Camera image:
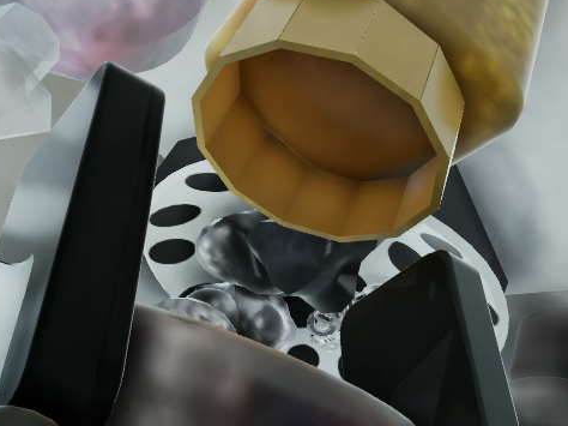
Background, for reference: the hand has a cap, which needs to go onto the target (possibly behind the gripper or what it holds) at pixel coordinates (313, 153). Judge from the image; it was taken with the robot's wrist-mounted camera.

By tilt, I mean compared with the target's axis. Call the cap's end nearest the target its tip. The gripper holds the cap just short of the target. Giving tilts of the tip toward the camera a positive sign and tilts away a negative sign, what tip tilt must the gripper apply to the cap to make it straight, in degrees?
-15.8°

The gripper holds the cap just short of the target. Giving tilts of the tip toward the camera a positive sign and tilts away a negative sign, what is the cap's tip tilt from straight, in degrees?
+15.8°

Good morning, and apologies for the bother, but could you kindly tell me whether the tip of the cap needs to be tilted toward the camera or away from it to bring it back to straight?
Away

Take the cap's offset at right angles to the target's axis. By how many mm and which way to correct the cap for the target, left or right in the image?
2.6 mm left
